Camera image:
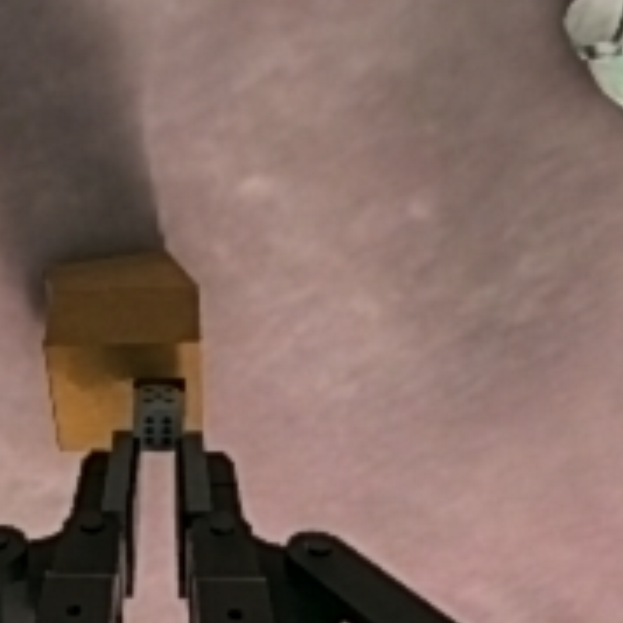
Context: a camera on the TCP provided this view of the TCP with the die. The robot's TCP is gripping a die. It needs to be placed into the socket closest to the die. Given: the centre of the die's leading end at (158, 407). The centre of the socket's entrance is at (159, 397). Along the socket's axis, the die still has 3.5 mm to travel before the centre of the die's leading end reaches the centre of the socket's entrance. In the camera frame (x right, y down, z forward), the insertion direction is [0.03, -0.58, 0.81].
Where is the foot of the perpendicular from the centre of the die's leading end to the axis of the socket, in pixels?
(159, 406)
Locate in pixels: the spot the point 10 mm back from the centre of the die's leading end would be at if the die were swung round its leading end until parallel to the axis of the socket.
(158, 435)
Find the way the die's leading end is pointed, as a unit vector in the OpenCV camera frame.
[0.04, -0.35, 0.94]
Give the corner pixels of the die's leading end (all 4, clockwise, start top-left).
(134, 384), (184, 385), (182, 429), (134, 428)
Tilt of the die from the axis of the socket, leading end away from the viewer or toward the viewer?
Away
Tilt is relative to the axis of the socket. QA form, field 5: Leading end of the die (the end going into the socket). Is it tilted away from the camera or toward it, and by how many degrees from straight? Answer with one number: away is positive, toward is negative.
15°
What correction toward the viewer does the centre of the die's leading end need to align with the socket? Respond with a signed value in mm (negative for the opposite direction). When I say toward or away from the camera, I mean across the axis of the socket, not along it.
0.2
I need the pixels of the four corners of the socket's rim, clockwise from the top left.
(130, 377), (185, 376), (186, 416), (134, 417)
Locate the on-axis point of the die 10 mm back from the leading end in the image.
(158, 426)
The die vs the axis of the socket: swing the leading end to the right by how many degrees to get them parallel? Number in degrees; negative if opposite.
-1
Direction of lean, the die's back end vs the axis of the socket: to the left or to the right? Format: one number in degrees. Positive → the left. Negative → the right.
1
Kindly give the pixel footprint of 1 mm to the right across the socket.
3.9
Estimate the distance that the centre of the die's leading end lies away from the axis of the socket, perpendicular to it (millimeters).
0.2 mm
